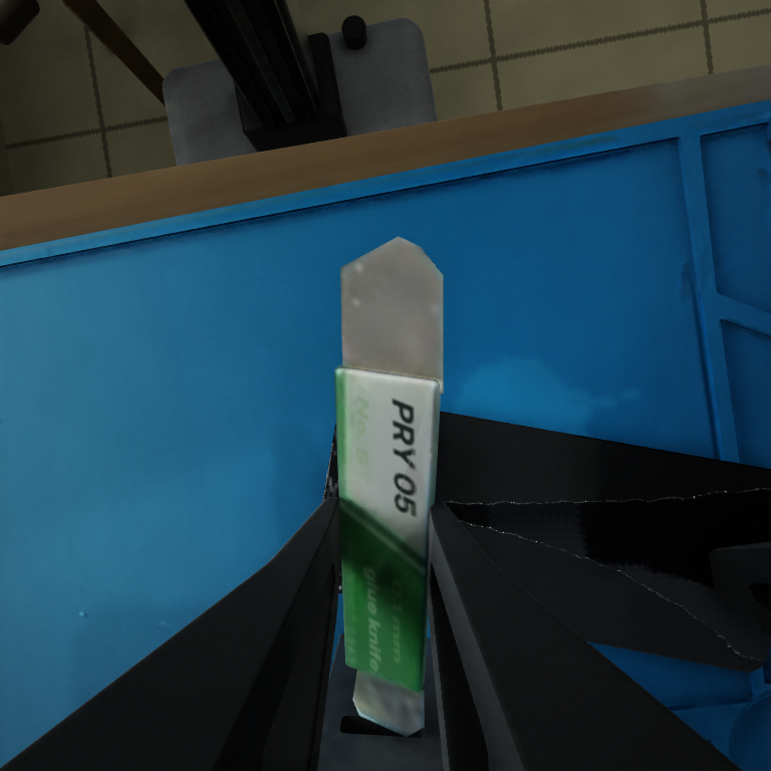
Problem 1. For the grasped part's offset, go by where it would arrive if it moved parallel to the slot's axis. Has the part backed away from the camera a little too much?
No

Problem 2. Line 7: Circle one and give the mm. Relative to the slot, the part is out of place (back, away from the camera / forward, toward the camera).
Forward, toward the camera, 2 mm

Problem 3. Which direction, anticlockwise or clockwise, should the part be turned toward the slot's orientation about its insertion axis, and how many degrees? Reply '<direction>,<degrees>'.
anticlockwise,16

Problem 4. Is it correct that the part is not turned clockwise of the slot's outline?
No

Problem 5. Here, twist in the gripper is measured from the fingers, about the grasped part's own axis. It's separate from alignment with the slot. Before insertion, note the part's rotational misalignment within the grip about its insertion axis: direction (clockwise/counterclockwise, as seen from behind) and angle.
Clockwise, 19°

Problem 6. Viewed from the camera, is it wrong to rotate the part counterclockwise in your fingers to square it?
No

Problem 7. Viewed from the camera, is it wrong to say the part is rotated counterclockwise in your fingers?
Yes

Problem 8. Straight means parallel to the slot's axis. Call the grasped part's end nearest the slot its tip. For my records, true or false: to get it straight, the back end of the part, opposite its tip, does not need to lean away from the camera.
False

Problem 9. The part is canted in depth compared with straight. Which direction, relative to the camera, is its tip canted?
Away from the camera

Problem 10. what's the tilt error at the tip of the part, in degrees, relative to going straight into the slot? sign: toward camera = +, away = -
-14°
